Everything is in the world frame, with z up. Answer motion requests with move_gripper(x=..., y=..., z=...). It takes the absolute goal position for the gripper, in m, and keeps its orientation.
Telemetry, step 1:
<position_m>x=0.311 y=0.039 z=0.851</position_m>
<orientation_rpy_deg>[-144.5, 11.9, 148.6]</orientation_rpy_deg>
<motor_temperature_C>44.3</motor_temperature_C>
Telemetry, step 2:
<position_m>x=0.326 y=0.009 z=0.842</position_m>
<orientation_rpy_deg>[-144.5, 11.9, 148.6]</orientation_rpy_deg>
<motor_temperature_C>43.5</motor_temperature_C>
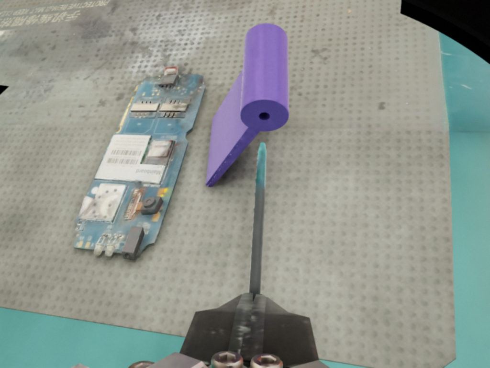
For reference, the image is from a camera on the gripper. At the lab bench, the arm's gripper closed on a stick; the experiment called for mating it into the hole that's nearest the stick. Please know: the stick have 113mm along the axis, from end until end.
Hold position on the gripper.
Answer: move_gripper(x=0.326, y=0.009, z=0.842)
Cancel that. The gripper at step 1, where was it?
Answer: x=0.311 y=0.039 z=0.851
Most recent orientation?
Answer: [-144.5, 11.9, 148.6]
